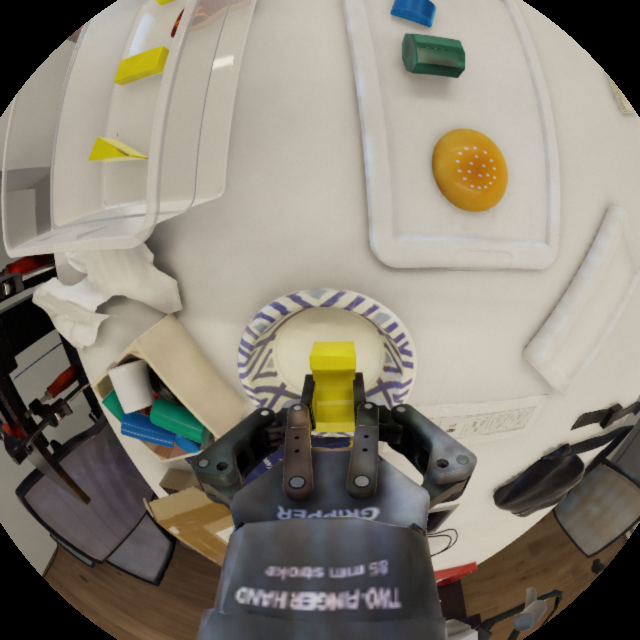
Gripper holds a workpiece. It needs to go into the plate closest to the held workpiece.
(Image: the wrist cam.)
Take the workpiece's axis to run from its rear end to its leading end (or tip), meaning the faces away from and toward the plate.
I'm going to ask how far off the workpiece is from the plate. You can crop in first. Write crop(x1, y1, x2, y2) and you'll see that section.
crop(200, 210, 480, 490)
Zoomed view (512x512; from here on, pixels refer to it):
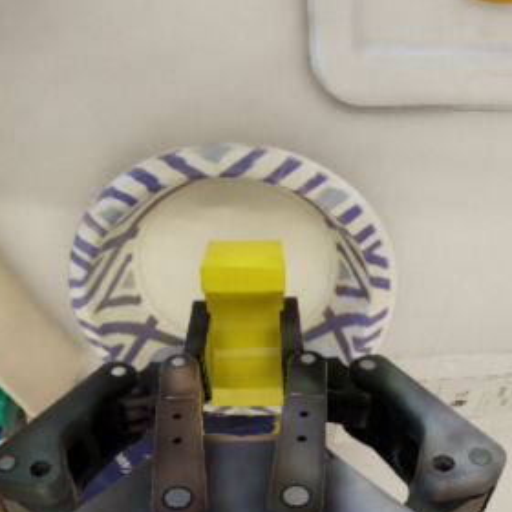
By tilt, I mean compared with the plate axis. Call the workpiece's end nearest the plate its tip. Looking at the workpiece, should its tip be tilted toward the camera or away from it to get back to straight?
toward
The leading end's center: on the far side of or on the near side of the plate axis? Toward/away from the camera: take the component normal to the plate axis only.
near side
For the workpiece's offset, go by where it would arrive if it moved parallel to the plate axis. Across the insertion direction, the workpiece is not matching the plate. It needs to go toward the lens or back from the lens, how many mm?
Back from the lens, 10.6 mm.
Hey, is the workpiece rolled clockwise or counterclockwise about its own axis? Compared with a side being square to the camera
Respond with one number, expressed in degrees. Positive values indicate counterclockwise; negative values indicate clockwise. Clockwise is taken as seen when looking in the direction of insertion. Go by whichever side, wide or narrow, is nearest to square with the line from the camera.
5
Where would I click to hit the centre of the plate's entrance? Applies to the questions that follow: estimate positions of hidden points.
[230, 312]
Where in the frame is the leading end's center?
[247, 308]
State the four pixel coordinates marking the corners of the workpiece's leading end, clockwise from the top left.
[208, 241], [281, 239], [281, 367], [216, 367]
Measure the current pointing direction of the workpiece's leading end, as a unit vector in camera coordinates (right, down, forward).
[0.08, -0.23, 0.97]
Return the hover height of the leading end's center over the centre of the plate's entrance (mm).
10.5 mm
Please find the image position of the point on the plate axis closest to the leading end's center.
[229, 326]
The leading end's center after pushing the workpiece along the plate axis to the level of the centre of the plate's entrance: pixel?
[247, 293]
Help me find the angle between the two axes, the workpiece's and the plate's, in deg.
10°
